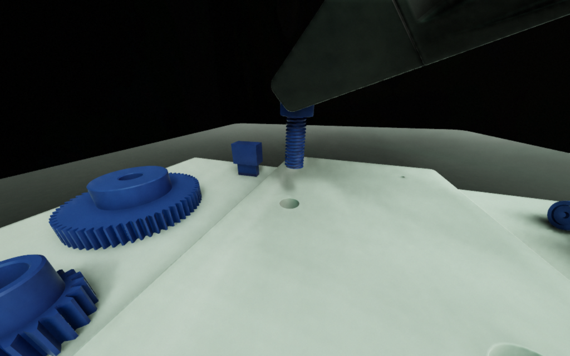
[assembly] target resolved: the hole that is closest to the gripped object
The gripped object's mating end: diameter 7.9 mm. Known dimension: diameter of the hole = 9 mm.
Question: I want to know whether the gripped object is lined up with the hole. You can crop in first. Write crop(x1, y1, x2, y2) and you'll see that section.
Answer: crop(210, 90, 380, 260)
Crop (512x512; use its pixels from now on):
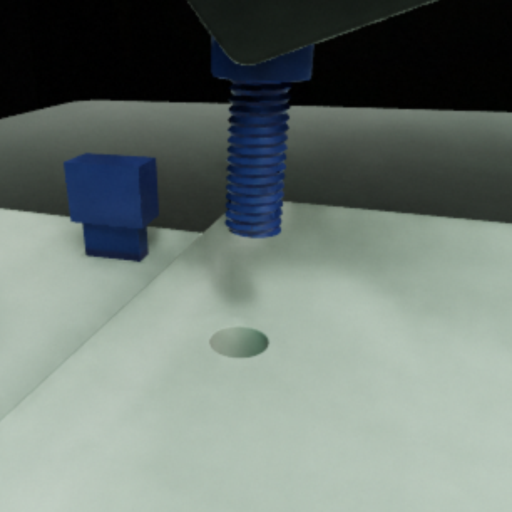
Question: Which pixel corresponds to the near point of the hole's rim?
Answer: (238, 357)
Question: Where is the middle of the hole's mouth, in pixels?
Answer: (239, 340)
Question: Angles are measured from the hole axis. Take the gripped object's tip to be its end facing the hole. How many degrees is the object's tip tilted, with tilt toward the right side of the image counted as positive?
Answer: -2°
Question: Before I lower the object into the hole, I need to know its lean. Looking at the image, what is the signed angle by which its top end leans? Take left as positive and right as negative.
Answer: -2°
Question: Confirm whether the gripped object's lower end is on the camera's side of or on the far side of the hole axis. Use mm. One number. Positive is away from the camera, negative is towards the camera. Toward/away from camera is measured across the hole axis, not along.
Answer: -0.5
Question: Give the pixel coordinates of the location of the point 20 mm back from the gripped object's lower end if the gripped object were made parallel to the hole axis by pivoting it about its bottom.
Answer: (256, 76)
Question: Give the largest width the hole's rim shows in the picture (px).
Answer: 58 px
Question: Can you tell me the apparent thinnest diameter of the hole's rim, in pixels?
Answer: 31 px
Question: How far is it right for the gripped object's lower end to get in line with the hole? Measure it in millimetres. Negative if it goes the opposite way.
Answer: -1.7
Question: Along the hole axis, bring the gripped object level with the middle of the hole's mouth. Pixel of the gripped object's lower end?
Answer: (250, 342)
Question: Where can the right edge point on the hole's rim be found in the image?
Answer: (268, 341)
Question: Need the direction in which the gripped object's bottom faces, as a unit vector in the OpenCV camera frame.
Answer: [-0.03, 0.91, 0.41]
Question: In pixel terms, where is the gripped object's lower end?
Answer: (252, 228)
